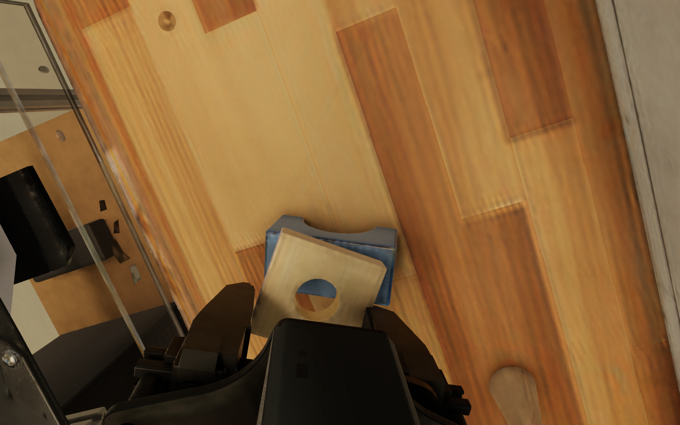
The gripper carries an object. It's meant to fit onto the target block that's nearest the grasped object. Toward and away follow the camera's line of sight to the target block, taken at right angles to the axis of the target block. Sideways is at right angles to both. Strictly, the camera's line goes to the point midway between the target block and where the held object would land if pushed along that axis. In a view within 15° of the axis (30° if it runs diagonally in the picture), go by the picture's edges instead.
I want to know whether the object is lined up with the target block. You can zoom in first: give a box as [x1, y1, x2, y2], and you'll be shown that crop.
[190, 160, 450, 420]
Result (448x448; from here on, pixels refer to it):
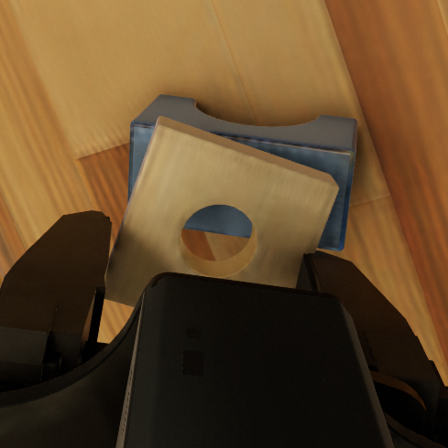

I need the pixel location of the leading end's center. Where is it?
x=218, y=225

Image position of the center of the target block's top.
x=236, y=187

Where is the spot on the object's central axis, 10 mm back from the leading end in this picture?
x=220, y=240

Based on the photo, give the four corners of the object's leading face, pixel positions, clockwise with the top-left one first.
x=159, y=114, x=333, y=172, x=273, y=329, x=101, y=278

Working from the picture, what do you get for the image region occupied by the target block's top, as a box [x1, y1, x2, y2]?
[124, 120, 357, 254]

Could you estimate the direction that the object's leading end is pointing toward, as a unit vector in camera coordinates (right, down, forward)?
[-0.10, -0.16, 0.98]

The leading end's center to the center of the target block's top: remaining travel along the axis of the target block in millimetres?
22.8 mm

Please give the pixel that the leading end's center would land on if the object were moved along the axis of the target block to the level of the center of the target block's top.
x=235, y=188

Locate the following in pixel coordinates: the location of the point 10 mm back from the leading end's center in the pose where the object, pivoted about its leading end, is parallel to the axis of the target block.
x=209, y=244

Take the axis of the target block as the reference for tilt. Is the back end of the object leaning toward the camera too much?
Yes

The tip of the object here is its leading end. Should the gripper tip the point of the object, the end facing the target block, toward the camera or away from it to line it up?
Toward the camera

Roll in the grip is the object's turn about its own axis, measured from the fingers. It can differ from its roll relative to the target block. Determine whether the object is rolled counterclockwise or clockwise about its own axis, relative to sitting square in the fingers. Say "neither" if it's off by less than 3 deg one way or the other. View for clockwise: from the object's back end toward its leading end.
Clockwise

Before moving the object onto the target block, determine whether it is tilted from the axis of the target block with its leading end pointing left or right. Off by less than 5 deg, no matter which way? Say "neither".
Left

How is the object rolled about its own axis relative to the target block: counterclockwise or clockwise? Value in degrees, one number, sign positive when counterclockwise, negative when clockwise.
-15.1

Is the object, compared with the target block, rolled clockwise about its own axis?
Yes
